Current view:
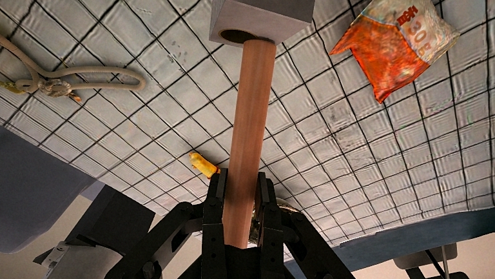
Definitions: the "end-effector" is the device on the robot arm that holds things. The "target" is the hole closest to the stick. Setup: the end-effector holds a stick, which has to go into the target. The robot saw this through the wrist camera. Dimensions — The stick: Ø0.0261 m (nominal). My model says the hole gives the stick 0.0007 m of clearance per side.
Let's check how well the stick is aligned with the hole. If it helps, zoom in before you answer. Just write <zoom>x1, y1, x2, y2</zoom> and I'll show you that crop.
<zoom>180, 10, 330, 160</zoom>
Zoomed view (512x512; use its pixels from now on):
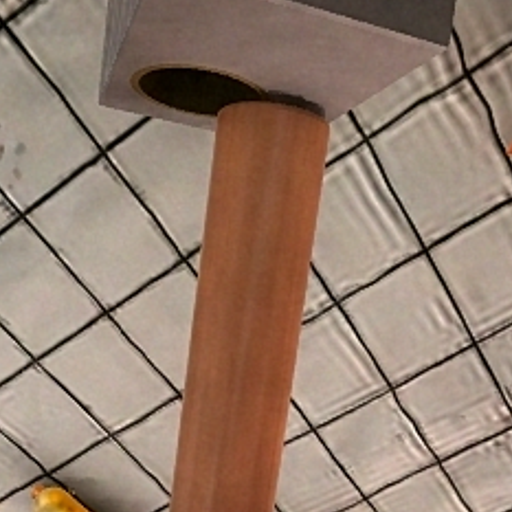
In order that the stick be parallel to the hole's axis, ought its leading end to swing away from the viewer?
yes
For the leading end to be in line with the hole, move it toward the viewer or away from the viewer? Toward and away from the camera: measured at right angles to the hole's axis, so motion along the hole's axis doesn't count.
toward
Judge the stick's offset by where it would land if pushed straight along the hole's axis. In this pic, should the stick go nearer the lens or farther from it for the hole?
Nearer
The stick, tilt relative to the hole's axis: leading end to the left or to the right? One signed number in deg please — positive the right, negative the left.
0
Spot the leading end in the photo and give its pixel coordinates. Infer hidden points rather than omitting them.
(274, 118)
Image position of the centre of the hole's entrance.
(200, 93)
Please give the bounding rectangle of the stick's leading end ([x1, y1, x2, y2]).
[218, 99, 331, 134]
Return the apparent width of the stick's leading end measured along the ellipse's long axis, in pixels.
114 px
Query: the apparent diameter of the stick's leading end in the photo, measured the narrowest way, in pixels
32 px
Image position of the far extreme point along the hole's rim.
(201, 114)
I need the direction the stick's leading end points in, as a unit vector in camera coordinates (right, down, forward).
[0.13, -0.98, -0.17]
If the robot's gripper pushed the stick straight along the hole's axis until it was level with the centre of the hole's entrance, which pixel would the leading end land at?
(275, 111)
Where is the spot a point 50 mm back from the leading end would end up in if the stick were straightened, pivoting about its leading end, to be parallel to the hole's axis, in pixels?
(246, 336)
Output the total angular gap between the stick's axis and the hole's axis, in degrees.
3°
